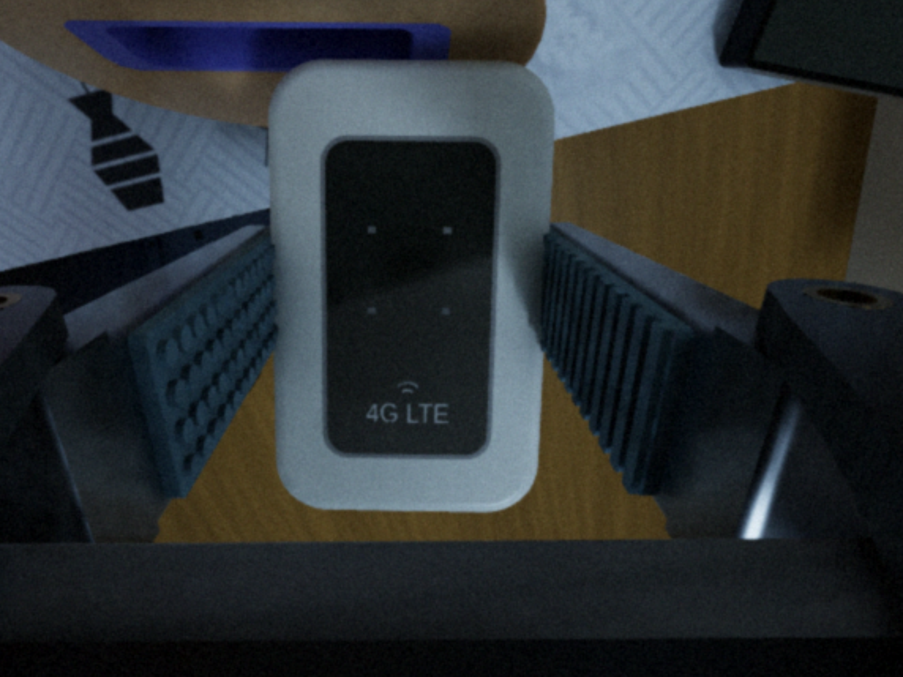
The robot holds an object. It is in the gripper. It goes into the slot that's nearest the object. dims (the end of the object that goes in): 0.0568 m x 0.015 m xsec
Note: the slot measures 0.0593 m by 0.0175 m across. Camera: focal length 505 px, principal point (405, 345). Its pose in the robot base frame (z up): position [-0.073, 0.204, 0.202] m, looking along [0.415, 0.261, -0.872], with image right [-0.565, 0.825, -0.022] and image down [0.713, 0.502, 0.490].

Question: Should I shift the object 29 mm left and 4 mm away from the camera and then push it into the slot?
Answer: Yes. It's already straight, so go ahead.
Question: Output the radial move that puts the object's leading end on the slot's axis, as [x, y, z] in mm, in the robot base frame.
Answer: [16.3, -24.3, -0.1]
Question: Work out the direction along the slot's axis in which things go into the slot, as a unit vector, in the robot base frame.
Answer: [-0.77, -0.51, -0.39]
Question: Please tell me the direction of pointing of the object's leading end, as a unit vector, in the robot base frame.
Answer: [-0.77, -0.52, -0.37]
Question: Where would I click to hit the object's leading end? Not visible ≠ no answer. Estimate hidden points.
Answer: (411, 70)
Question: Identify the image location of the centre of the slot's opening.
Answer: (269, 49)
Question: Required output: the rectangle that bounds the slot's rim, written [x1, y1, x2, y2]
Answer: [113, 26, 414, 68]
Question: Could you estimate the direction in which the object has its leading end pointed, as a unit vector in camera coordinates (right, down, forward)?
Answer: [0.01, -0.99, -0.13]
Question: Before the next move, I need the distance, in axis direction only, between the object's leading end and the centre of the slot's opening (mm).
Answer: 4 mm
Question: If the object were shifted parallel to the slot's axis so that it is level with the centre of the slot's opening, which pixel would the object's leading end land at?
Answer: (412, 50)
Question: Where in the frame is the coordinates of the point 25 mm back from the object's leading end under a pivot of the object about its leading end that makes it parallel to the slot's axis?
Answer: (409, 196)
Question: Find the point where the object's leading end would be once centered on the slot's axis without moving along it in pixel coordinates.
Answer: (269, 68)
